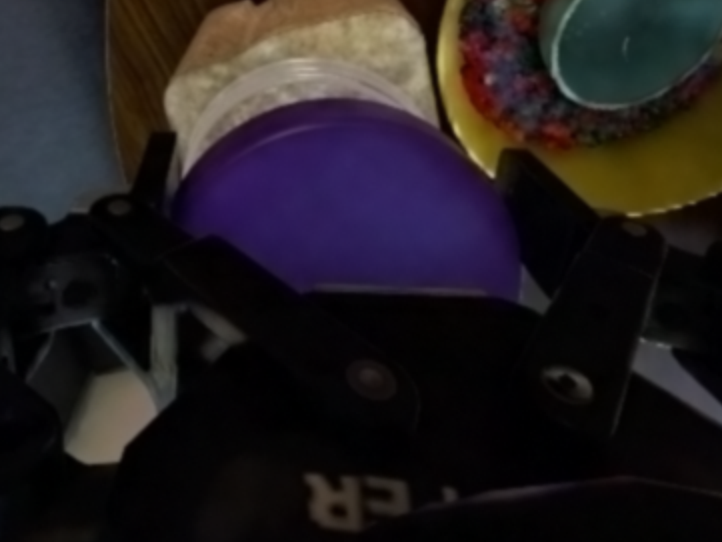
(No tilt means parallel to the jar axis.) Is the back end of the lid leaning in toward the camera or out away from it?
toward
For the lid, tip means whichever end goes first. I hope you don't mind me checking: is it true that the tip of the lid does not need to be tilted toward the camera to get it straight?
No
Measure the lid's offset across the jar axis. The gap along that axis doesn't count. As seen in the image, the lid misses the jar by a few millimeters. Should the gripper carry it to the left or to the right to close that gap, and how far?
To the left, 3.8 mm
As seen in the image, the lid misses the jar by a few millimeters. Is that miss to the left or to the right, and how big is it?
To the right, 3.8 mm
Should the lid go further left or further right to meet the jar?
left
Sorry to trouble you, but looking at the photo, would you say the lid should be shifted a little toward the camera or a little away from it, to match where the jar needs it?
away
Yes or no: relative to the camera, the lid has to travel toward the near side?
No
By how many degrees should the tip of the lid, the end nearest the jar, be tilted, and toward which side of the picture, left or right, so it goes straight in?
5° to the right
